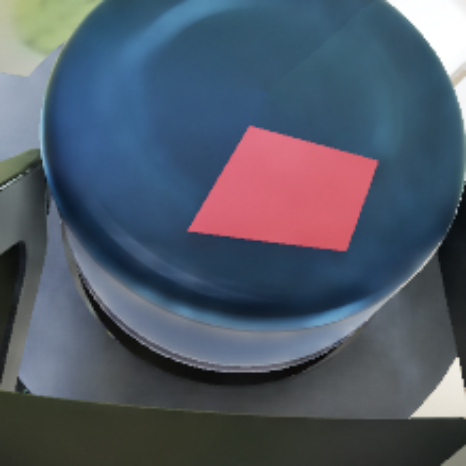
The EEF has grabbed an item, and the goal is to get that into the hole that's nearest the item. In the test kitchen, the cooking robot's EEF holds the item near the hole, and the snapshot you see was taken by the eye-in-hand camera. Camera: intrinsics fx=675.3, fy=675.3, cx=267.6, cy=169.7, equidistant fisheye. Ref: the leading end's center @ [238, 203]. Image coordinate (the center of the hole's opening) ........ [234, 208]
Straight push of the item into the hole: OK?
Not yet. Tilt the item's tail end 9° toward the camera, pivoting on its leading end. Then slide it straight in.

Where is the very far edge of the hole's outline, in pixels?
[263, 58]

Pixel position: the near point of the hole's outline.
[201, 383]

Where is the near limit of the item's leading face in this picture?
[207, 370]

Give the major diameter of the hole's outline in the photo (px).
344

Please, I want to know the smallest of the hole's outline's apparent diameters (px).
328

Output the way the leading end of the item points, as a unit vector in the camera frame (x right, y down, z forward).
[-0.15, 0.47, 0.87]

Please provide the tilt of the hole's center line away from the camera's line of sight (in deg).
17

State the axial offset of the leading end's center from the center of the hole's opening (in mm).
6.2

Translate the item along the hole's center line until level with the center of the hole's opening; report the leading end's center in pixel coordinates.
[236, 212]

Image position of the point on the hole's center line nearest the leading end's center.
[236, 200]
